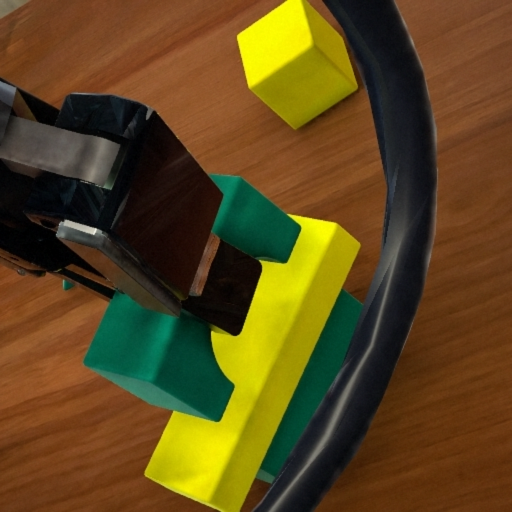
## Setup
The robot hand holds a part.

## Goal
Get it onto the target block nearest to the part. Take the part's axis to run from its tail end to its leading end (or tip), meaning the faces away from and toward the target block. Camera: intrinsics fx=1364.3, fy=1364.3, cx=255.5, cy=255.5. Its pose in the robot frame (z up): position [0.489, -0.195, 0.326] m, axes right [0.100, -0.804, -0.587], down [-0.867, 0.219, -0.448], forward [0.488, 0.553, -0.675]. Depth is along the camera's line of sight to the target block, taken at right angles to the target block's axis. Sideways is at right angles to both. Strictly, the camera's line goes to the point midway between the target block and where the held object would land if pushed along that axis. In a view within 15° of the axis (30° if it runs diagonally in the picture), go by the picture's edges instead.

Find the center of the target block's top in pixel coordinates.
(239, 348)
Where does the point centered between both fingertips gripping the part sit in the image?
(202, 292)
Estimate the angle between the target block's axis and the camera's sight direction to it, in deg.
46
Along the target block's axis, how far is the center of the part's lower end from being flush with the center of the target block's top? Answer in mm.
19.0 mm
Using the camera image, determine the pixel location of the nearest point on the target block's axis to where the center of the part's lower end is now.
(199, 321)
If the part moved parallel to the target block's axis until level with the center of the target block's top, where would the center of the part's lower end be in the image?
(266, 344)
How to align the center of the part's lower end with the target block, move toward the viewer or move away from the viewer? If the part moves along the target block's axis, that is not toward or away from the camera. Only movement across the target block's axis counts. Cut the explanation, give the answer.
away
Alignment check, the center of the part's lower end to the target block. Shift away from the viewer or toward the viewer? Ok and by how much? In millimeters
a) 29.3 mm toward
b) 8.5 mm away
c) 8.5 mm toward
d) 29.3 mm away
b
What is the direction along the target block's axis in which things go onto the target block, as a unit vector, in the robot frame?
[0.00, 0.00, -1.00]
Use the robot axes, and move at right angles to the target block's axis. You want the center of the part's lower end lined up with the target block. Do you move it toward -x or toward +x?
+x
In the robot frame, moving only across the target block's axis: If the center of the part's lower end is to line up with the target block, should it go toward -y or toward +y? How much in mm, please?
10.2 mm +y
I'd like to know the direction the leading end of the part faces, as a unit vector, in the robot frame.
[0.00, 0.00, -1.00]
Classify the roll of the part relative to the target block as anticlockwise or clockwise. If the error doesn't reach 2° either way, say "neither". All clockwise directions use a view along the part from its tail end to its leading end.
anticlockwise
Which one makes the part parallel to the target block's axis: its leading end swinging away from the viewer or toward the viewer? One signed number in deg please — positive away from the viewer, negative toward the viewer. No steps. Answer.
0
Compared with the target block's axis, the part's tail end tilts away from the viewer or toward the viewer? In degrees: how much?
0°
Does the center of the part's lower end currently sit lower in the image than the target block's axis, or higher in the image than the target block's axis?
higher
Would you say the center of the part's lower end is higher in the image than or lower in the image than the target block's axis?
higher
